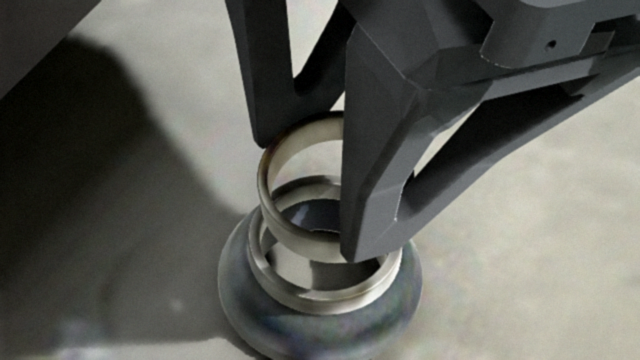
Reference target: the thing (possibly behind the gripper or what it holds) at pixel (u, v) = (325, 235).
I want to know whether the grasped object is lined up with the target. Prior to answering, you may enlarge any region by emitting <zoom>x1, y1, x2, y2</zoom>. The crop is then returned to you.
<zoom>190, 40, 490, 340</zoom>
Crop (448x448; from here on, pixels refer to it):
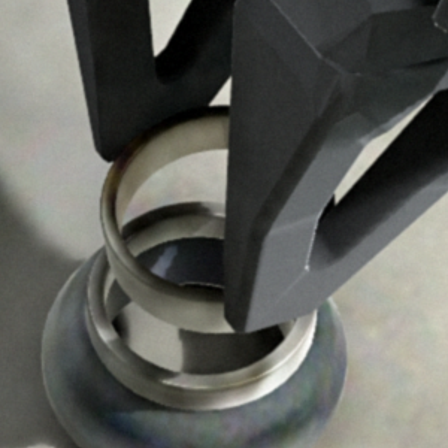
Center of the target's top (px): (201, 292)
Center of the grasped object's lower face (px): (221, 233)
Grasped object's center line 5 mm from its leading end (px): (218, 215)
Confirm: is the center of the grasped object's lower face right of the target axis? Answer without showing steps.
Yes
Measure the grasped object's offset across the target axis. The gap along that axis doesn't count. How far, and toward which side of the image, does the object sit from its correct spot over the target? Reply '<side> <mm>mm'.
right 2.4mm
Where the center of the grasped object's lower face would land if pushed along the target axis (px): (218, 285)
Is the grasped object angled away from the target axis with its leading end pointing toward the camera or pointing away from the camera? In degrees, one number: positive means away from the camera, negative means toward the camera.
+5
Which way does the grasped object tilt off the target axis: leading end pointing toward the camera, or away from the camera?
Away
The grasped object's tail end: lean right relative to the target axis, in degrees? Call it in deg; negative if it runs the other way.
-5
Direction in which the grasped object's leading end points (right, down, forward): [0.07, 0.54, 0.84]
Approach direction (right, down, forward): [-0.02, 0.60, 0.80]
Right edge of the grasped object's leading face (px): (337, 233)
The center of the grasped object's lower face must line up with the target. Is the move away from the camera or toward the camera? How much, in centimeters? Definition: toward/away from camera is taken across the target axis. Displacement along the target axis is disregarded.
Toward, 0.14 cm
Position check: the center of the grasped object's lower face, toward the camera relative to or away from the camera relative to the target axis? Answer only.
Away
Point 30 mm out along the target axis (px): (207, 170)
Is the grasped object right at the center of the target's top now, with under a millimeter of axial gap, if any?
No
